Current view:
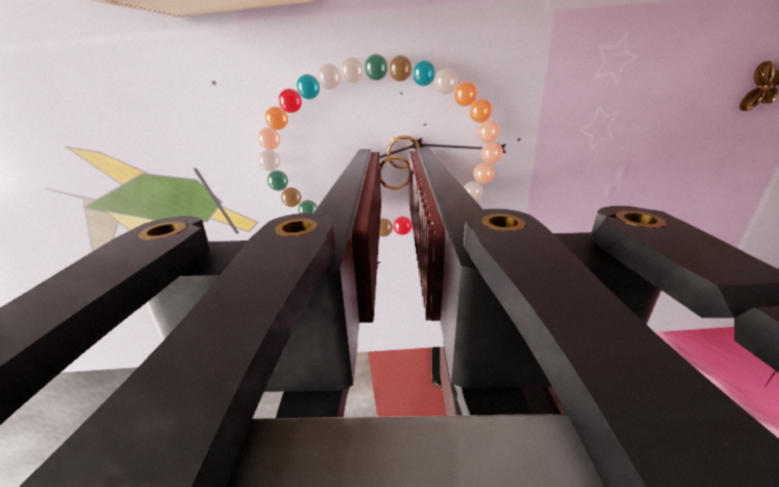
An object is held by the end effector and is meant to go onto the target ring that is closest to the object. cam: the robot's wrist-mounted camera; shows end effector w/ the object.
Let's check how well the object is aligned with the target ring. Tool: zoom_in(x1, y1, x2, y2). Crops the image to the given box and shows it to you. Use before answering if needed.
zoom_in(320, 110, 440, 230)
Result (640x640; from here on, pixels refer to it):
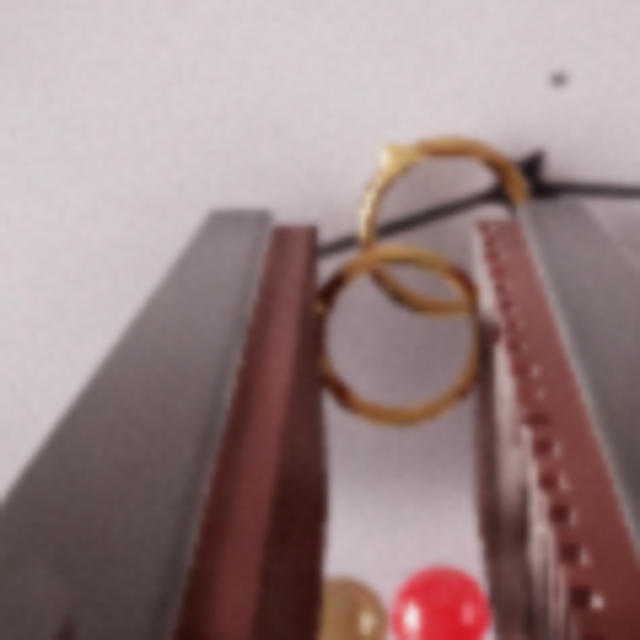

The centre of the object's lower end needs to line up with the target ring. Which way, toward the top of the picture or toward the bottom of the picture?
Up

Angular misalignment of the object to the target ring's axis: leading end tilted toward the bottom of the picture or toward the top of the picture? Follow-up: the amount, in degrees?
Hard to tell from this view: probably between 18° up and 11° down. A closer look or another angle would help.

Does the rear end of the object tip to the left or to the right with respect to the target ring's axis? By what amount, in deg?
Unclear from this view: probably between 10° left and 19° right. A closer look or another angle would help.

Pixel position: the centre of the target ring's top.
(444, 227)

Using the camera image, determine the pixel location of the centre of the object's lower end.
(403, 331)

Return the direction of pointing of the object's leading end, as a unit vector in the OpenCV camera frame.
[0.00, -0.46, 0.89]

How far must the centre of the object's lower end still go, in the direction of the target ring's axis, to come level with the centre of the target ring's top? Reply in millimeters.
Unclear from nearly end-on: probably 0 to 13 mm. A side view would settle it.

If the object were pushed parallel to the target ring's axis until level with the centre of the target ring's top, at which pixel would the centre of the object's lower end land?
(402, 317)
